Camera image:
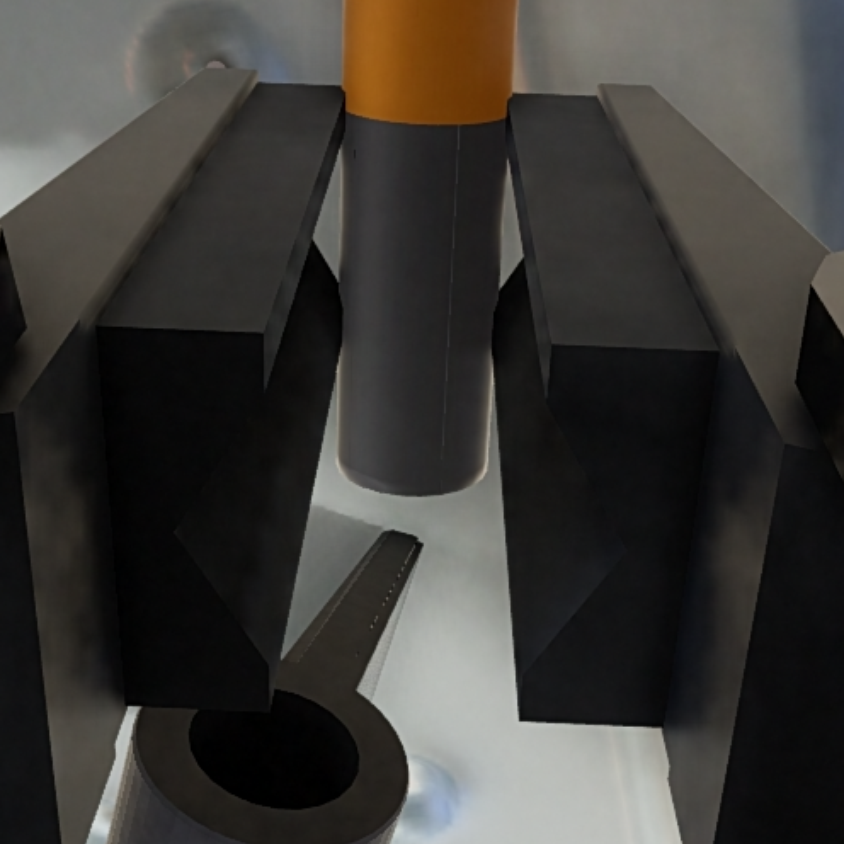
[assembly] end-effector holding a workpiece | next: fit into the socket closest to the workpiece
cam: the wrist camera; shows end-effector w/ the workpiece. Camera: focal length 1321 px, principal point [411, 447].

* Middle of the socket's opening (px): [275, 745]
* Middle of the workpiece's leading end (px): [411, 471]
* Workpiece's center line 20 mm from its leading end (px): [419, 263]
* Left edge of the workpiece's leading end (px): [336, 465]
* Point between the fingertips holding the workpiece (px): [421, 220]
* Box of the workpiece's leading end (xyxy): [336, 440, 486, 505]
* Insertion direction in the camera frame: [-0.27, 0.85, 0.45]
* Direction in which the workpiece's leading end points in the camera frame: [-0.04, 0.91, 0.41]
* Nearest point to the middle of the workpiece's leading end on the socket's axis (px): [346, 504]
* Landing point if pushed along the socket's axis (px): [338, 700]
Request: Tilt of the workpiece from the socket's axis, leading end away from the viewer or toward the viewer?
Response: Toward
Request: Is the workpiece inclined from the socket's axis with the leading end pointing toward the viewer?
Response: Yes
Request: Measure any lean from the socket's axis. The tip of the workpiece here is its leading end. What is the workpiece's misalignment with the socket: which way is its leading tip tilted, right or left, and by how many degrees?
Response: Right, 13.7 degrees
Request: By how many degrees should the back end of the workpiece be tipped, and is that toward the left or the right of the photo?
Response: 13.7°, toward the right.
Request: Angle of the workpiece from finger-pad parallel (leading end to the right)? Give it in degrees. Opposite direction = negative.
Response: -0.1
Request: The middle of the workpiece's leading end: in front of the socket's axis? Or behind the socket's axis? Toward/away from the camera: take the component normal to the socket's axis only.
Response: Behind
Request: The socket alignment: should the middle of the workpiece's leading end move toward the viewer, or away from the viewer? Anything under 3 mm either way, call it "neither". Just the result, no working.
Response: Toward
